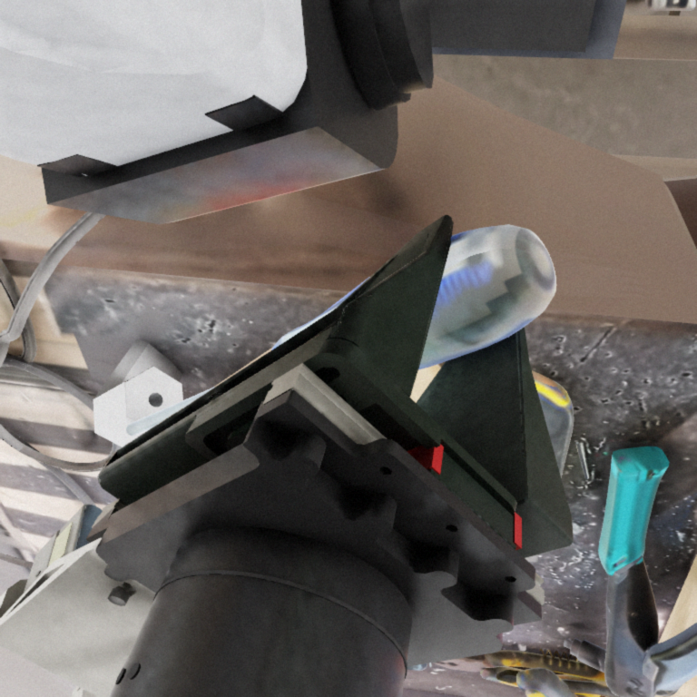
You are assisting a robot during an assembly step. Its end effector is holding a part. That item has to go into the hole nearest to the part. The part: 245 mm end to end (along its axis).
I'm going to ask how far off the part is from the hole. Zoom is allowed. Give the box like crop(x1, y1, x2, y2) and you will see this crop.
crop(80, 390, 210, 520)
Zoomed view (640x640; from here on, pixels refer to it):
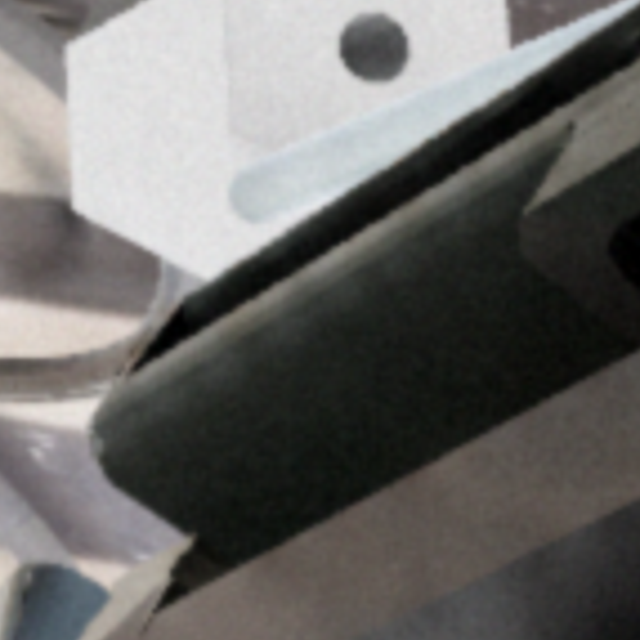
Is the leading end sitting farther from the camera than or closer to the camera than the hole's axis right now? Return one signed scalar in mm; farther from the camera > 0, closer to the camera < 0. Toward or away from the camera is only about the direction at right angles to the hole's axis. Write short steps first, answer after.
Leading end at [252, 197], hole at [374, 47]
Gap along the axis ≈ 6.2 mm
Pushed straight in, it lands at [228, 207]
Its miss has a component of 200.2 px closer to the camera
Scale that way ≈ 8.28 px/mm
Offset = 200.2 / 8.28 = 24.2 mm
=> -24.2
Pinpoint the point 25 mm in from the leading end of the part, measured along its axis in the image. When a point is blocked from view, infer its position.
[359, 151]
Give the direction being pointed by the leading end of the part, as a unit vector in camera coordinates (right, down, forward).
[-0.68, 0.28, 0.67]
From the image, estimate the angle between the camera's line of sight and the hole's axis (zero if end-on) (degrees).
29
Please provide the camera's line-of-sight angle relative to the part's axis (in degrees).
27
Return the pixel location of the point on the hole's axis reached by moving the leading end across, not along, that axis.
[399, 35]
